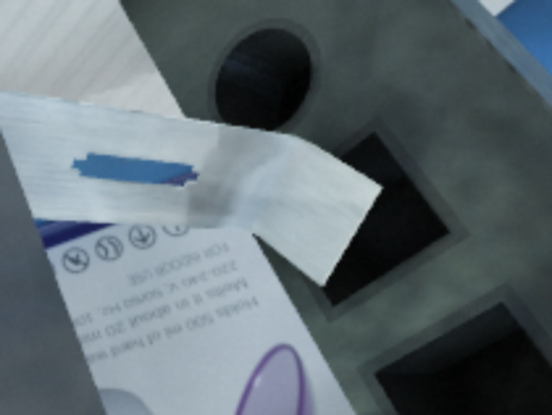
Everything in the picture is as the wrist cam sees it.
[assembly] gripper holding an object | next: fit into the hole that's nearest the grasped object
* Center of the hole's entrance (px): (353, 219)
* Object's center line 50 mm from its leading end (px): (76, 190)
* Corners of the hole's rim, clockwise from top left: (273, 209), (374, 131), (450, 232), (333, 307)
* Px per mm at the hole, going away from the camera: 5.4
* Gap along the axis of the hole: 12.8 mm
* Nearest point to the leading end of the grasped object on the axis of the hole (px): (315, 210)
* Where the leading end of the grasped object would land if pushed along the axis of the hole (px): (349, 218)

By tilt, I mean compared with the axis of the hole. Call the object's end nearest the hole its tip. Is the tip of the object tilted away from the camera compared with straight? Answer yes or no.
no

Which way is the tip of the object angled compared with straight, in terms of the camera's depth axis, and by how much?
Toward the camera, 5°

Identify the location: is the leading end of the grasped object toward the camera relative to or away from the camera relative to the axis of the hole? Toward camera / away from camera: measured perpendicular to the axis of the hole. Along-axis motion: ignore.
Away

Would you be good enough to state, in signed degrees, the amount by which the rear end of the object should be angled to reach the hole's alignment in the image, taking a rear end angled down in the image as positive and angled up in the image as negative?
-6°

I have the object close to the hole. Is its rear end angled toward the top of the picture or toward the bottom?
Bottom

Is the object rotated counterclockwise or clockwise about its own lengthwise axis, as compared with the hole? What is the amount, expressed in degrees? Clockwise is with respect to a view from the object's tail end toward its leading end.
Counterclockwise, 21°

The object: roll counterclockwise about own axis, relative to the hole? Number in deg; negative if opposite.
21

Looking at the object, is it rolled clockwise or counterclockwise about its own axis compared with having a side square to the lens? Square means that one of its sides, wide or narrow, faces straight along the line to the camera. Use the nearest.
Clockwise
